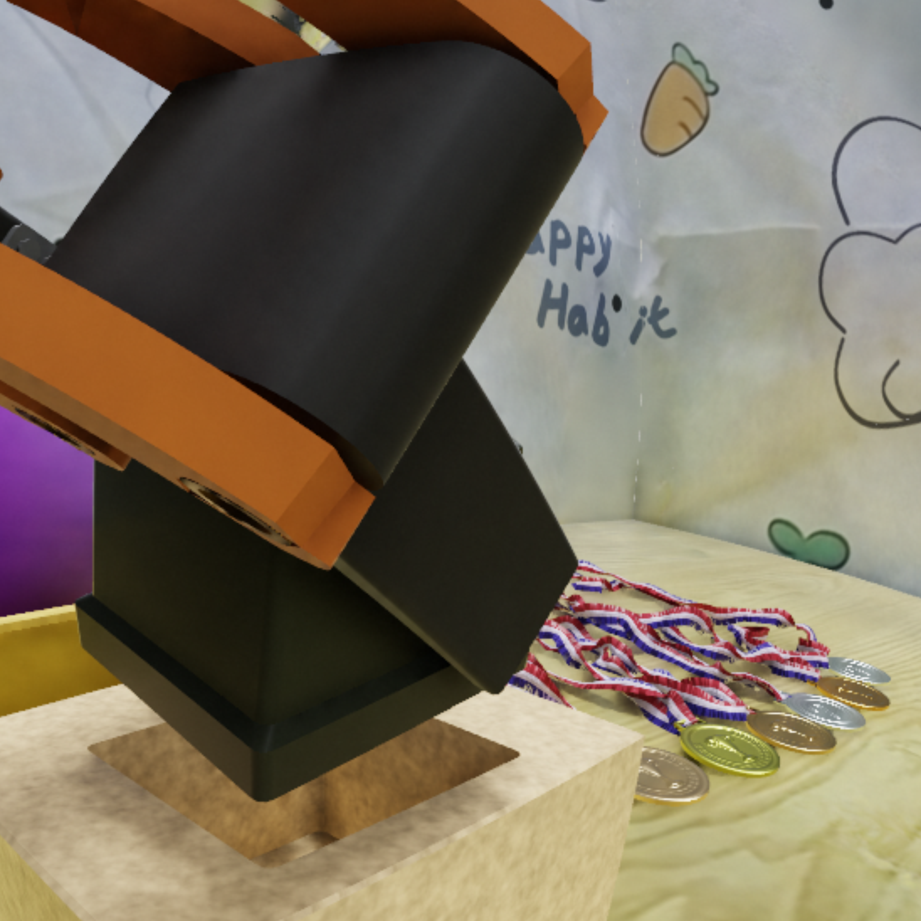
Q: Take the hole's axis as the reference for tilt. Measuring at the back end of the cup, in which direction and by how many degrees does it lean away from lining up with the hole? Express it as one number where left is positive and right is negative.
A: -1.8°
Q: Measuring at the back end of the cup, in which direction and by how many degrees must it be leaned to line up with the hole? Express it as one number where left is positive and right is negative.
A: +1.8°
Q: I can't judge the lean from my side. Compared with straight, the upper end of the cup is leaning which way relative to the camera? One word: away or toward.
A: toward
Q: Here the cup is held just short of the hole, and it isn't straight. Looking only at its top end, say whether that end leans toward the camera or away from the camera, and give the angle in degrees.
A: Toward the camera, 14.2°
